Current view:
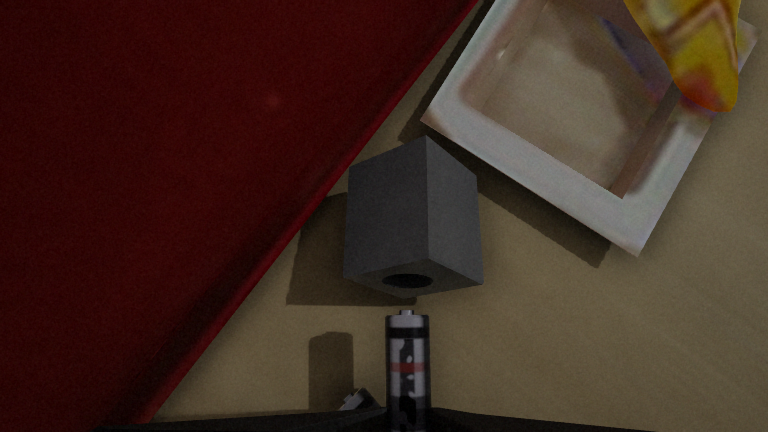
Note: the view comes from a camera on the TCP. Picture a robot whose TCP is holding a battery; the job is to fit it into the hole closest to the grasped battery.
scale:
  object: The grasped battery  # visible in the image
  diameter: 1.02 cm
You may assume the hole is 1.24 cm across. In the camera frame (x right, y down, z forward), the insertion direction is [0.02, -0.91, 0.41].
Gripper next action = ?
Tilt the battery's rear end 15° toward the viewer, pivoting on its leading end. Move the battery 3.4 mm away from the viewer. Then slide it straight in.
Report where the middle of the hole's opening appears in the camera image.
[407, 281]
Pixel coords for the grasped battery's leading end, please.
[406, 310]
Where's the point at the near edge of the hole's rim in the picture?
[407, 273]
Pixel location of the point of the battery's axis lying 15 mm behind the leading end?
[408, 378]
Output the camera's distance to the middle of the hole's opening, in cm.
11.6 cm
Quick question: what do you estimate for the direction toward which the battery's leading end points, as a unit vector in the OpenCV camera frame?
[-0.01, -0.99, 0.16]
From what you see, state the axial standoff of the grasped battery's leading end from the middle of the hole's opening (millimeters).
7.9
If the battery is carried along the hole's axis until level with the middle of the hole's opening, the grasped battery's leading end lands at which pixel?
[406, 277]
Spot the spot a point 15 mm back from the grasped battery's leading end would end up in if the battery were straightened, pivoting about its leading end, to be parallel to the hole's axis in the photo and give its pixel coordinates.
[406, 378]
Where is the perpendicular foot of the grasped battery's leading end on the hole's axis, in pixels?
[407, 313]
